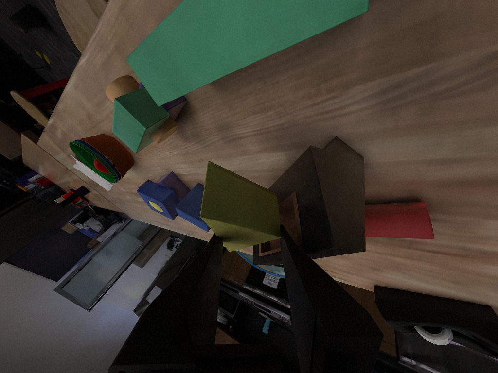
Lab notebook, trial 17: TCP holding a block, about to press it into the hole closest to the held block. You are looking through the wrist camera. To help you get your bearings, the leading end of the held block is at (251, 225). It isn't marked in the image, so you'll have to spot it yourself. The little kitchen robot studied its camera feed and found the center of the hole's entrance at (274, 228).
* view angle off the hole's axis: 62 degrees
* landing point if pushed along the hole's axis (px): (276, 228)

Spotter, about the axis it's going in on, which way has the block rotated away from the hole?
Counterclockwise

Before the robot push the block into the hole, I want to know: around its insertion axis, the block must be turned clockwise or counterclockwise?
Clockwise

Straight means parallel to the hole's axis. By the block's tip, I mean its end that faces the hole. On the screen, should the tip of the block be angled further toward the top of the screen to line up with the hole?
Yes

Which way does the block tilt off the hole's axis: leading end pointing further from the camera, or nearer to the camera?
further

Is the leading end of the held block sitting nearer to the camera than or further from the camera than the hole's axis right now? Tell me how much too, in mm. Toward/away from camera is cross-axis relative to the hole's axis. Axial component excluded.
Hard to tell from this view: probably between 10 mm nearer and 0 mm. I'd look again from closer, or from another side.

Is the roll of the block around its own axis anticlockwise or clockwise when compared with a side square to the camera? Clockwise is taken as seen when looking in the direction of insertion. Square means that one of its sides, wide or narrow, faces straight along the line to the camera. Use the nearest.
anticlockwise
